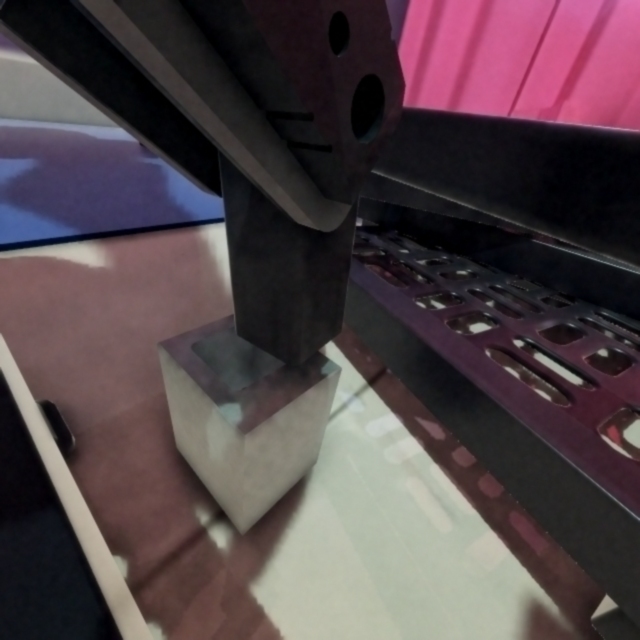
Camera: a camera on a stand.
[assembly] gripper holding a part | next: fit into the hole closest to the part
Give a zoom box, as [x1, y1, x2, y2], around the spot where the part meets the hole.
[150, 220, 430, 500]
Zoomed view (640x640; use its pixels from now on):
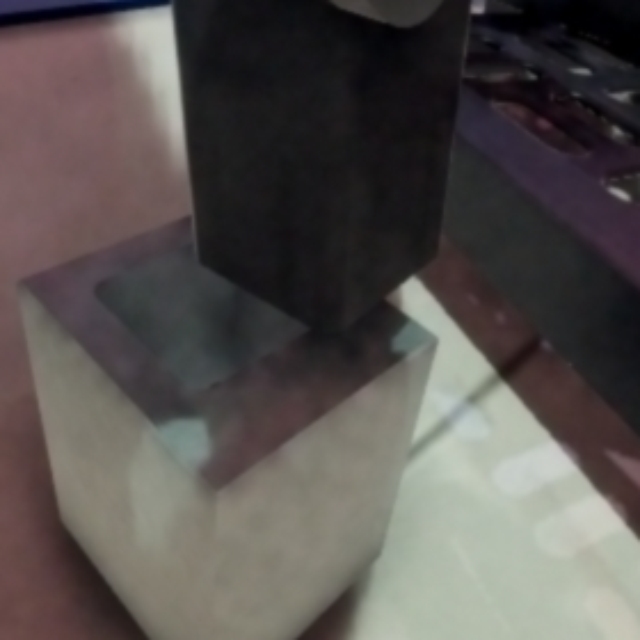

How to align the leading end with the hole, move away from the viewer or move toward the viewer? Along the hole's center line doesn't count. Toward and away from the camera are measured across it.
Away

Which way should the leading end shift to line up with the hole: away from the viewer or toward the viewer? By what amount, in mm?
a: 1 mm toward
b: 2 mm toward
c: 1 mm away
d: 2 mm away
d

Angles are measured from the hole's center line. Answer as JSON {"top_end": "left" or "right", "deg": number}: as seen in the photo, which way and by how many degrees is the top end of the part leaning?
{"top_end": "left", "deg": 5}

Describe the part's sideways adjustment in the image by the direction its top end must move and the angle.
Right, 5°

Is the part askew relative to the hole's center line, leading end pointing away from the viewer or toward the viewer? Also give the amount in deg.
3 degrees toward

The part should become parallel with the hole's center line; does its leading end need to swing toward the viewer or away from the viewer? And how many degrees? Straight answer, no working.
3 degrees away

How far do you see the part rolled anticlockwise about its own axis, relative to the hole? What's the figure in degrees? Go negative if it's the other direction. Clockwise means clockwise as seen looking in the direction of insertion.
5

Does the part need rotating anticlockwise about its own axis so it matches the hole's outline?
No

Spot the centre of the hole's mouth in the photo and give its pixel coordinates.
[218, 297]

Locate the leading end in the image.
[320, 255]

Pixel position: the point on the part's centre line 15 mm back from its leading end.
[323, 138]

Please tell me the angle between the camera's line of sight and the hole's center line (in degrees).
49

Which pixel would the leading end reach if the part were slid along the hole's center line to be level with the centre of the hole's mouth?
[313, 312]

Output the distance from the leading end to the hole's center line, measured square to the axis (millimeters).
12
